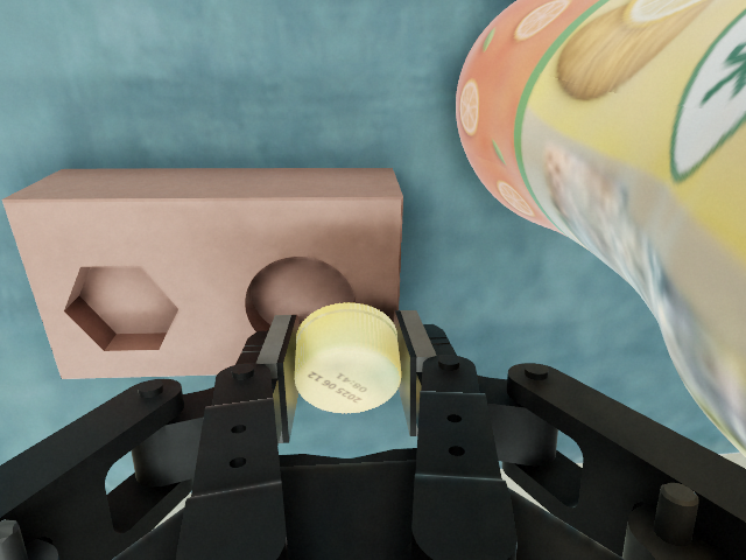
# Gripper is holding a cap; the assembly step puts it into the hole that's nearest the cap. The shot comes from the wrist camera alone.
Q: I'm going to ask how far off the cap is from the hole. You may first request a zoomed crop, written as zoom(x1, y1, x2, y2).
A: zoom(180, 170, 480, 470)
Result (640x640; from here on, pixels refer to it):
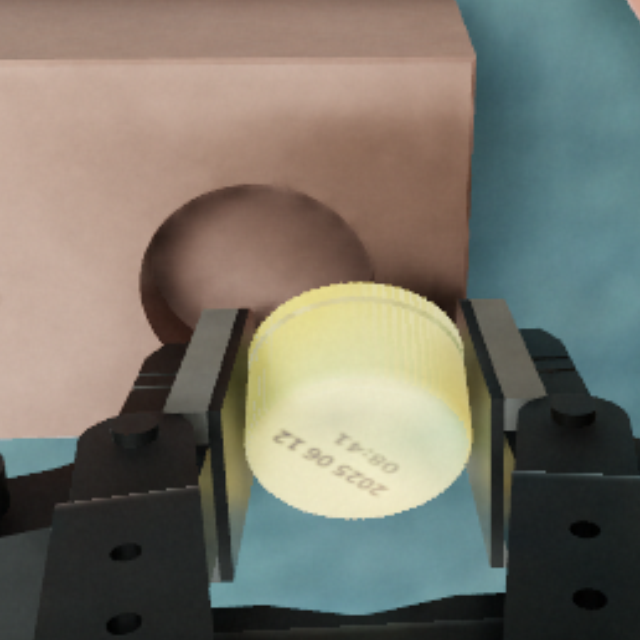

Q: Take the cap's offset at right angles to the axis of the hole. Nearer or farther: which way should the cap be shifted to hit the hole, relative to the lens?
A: Nearer

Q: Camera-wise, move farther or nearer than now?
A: Nearer

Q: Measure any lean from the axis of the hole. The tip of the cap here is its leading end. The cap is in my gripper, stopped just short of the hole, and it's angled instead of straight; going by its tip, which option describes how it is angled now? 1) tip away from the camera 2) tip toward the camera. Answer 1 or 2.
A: 2

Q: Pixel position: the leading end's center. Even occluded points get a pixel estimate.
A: [356, 361]

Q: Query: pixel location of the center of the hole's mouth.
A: [258, 291]

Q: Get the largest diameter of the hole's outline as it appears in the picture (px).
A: 236

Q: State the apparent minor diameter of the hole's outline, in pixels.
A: 203

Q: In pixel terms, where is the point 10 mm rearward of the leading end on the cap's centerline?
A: [358, 415]

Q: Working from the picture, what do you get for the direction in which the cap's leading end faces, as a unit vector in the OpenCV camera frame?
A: [-0.06, -0.64, 0.77]

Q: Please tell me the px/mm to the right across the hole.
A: 6.8

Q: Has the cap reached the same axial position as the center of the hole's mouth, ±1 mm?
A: no

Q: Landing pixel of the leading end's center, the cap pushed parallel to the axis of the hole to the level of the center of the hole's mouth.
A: [356, 325]
